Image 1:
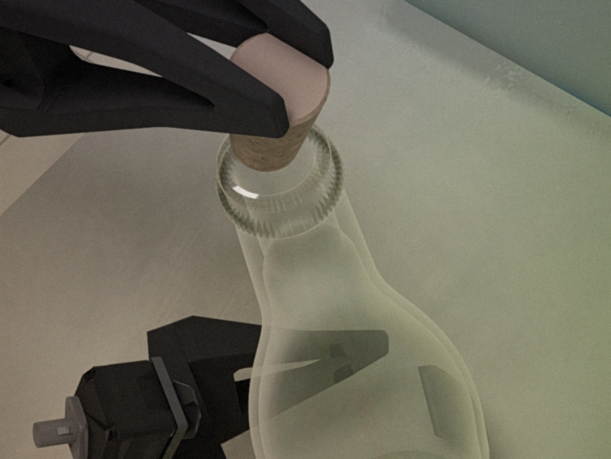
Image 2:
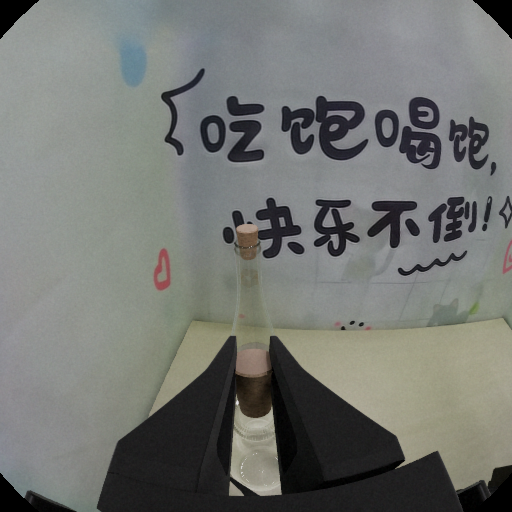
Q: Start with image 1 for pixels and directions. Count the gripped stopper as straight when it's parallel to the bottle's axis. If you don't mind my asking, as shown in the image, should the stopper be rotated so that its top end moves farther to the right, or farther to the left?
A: Its top end should move 13° farther to the left.
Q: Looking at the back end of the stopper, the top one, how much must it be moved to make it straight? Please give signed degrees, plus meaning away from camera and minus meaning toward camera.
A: +15°
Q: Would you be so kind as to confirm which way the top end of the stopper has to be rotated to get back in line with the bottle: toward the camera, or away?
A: Away
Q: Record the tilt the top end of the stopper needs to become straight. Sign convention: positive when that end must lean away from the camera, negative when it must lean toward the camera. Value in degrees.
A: 15°
